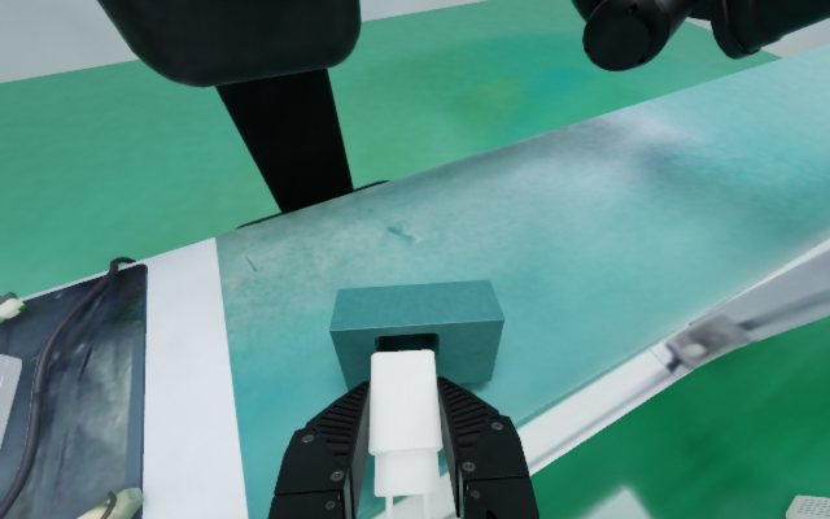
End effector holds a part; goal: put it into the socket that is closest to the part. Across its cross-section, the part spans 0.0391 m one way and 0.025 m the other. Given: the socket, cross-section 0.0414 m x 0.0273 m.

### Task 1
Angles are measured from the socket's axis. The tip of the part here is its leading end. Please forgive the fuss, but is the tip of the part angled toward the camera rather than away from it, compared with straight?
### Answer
Yes

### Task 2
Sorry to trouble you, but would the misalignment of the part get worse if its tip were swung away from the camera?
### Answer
No

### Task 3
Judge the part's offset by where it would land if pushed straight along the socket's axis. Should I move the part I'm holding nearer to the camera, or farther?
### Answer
I should move it nearer.

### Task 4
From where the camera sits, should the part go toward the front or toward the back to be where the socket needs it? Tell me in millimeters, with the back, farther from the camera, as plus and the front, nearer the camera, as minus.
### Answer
-2.9 mm

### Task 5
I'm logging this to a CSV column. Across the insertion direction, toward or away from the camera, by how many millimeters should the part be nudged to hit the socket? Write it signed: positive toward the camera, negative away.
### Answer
2.9

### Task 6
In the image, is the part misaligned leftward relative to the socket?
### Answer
Yes
